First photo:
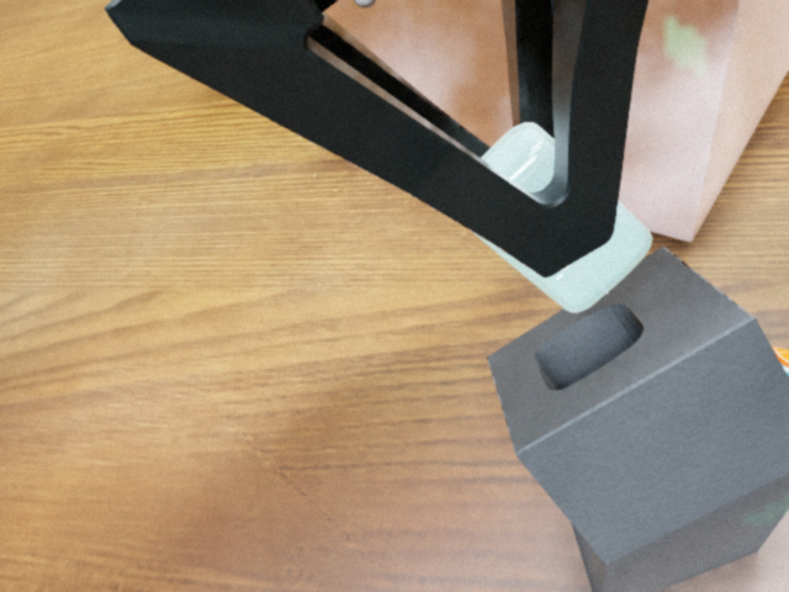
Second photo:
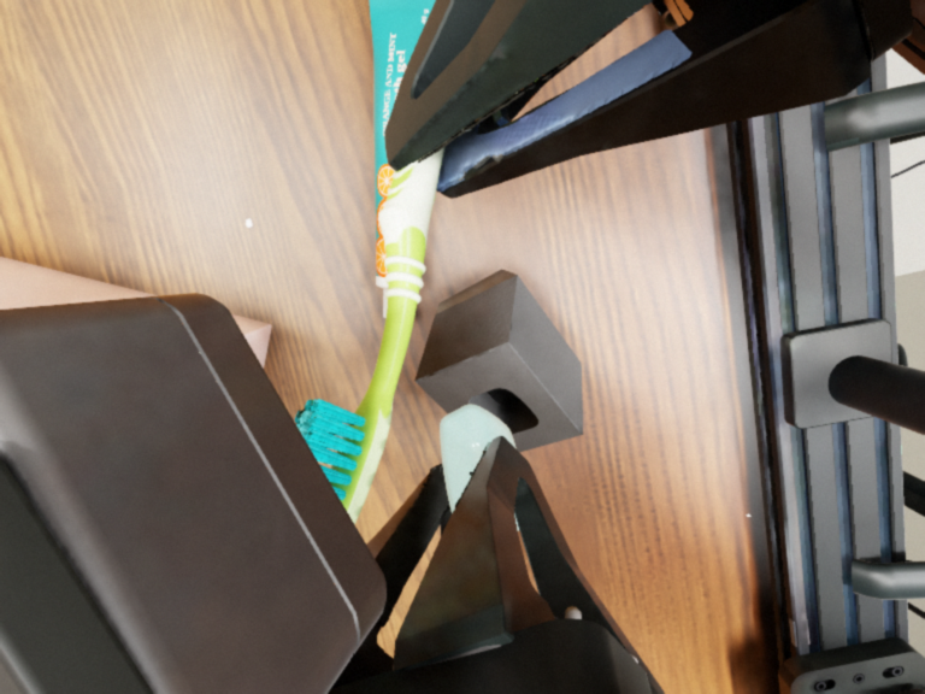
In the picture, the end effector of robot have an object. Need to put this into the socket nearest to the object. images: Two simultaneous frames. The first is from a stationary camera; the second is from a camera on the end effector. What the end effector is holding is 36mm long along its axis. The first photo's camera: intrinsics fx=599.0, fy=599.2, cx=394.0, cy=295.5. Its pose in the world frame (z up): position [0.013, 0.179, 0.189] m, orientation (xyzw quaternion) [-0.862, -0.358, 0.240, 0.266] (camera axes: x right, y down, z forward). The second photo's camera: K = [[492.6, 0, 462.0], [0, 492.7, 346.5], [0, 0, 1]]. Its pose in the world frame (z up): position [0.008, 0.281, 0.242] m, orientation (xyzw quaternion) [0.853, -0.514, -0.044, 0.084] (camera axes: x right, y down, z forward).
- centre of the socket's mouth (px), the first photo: x=586, y=344
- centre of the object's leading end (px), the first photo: x=605, y=268
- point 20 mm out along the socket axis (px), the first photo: x=538, y=275
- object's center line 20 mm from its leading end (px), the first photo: x=546, y=213
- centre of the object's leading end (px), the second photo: x=473, y=421
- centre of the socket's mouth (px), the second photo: x=502, y=413
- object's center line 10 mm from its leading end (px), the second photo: x=477, y=447
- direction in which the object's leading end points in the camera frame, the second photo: [-0.12, -0.71, 0.69]
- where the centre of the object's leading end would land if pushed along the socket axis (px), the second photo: x=477, y=394
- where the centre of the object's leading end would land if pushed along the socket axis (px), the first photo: x=632, y=309
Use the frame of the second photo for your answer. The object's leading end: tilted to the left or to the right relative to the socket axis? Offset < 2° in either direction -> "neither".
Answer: left
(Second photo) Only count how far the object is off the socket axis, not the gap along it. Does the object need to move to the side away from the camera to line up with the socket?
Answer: Yes
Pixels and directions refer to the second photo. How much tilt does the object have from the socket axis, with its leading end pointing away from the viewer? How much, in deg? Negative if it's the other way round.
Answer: -1.9
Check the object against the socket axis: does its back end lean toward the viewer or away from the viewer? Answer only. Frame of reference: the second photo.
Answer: away
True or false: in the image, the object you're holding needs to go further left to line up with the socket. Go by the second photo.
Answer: False
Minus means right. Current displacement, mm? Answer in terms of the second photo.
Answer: 9.3 mm
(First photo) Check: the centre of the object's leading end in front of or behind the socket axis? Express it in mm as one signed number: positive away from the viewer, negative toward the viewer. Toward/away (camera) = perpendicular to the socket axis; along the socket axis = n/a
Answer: 2.4
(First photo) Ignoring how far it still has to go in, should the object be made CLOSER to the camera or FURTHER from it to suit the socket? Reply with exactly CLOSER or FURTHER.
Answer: CLOSER
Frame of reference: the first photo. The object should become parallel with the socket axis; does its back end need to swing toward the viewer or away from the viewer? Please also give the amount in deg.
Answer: 11.8° away
